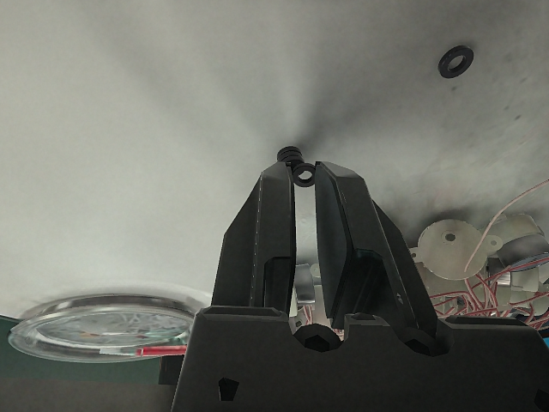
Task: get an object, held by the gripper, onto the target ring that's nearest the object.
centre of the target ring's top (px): [293, 169]
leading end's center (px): [305, 173]
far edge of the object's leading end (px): [306, 184]
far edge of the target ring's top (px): [295, 177]
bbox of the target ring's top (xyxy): [280, 159, 306, 177]
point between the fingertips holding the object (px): [305, 167]
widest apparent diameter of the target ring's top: 26 px
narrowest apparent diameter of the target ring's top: 17 px
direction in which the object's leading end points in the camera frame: [0.03, -0.65, 0.76]
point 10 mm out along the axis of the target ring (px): [297, 190]
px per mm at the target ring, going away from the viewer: 1.9
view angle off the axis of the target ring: 48°
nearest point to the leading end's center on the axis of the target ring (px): [294, 175]
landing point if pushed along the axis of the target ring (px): [303, 167]
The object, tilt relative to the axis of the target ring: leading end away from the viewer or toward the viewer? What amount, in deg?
away, 15°
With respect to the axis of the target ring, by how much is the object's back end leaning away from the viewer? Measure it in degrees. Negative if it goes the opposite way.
-15
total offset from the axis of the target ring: 3.8 mm
